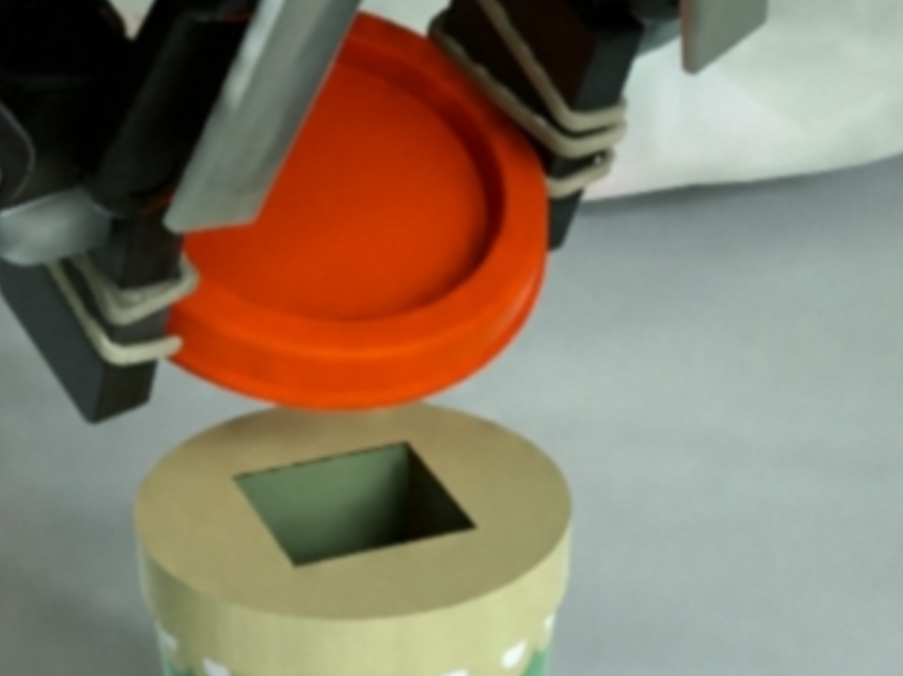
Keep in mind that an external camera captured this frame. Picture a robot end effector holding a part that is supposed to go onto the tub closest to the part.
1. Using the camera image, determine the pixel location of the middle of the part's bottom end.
[305, 214]
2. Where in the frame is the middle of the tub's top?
[352, 502]
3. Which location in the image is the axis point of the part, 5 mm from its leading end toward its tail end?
[314, 183]
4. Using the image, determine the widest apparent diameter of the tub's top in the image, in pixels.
434
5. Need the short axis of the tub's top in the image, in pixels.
219
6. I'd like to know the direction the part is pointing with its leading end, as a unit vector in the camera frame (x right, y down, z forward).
[-0.20, 0.56, 0.81]
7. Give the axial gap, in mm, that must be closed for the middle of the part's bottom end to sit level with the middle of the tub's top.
27.0 mm
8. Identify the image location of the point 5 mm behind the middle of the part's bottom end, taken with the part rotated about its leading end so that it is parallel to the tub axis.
[304, 171]
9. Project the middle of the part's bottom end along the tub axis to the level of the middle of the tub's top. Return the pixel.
[312, 438]
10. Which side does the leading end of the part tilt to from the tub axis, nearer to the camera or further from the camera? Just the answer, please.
further
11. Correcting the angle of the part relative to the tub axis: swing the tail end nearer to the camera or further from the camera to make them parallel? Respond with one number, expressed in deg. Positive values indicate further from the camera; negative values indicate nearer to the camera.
+24
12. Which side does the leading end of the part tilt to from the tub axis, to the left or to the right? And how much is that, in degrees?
12° left
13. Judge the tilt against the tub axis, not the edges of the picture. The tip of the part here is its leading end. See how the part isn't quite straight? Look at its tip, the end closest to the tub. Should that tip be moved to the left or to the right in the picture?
Right
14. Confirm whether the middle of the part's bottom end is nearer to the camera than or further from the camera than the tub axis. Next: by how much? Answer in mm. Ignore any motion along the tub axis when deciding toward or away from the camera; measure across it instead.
14.1 mm further
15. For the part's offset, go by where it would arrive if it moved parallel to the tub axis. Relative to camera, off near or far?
Far
